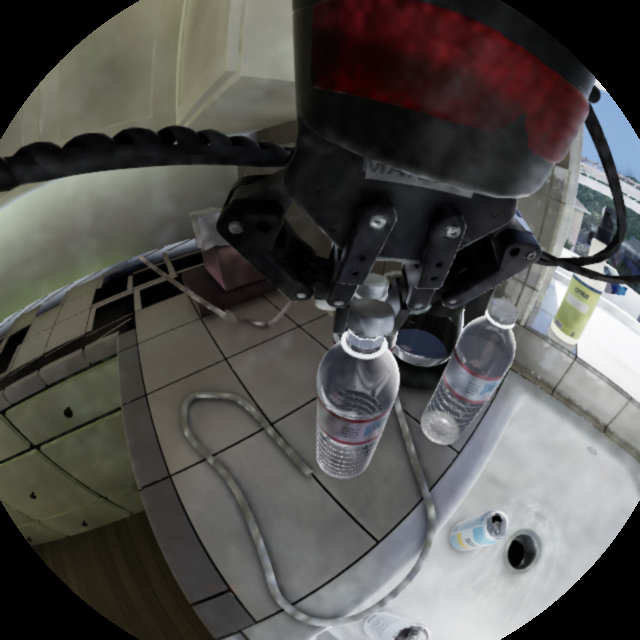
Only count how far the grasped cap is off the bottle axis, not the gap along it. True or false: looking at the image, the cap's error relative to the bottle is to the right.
True
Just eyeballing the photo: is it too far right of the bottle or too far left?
It's too far right.
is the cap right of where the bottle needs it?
yes
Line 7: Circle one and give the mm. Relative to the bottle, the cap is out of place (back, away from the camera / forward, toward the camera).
Forward, toward the camera, 5.8 mm
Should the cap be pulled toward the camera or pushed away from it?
pushed
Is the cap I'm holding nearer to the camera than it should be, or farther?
It's nearer than it should be.
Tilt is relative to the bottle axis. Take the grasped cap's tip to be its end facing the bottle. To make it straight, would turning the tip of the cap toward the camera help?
No
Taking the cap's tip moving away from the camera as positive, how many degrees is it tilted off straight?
-7.6°
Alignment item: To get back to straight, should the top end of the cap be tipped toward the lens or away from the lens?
The top end should be tipped 7.6° toward the lens.
